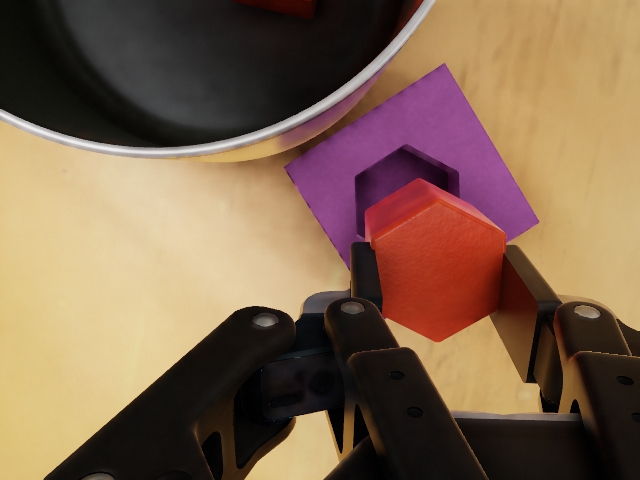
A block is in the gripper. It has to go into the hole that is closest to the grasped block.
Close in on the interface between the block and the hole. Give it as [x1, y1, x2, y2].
[180, 130, 510, 460]
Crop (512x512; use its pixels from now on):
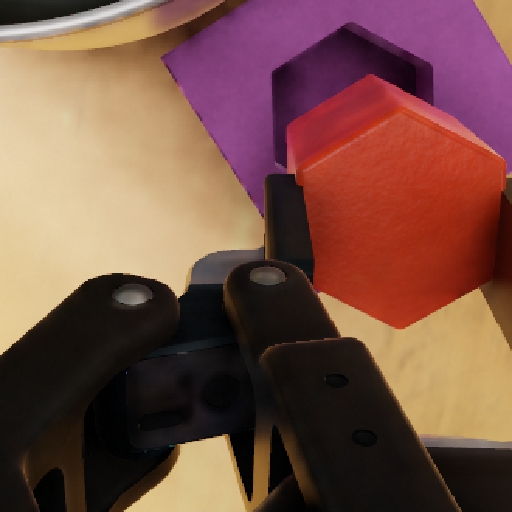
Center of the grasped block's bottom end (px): [370, 167]
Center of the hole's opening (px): [353, 115]
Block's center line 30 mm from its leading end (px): [392, 207]
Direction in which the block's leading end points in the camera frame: [0.03, -0.25, 0.97]
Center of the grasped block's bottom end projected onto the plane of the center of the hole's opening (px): [362, 163]
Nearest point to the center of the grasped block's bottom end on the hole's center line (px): [361, 117]
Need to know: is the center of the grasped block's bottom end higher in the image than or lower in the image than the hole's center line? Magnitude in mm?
Lower, 11.1 mm
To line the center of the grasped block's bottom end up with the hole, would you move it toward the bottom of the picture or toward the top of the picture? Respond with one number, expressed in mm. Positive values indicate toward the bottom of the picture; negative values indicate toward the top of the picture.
-11.1
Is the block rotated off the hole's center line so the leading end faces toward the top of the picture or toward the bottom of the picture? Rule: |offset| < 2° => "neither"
Up
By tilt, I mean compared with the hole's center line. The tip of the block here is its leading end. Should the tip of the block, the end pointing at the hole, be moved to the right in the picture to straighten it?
No
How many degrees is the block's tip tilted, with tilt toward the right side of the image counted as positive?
2°
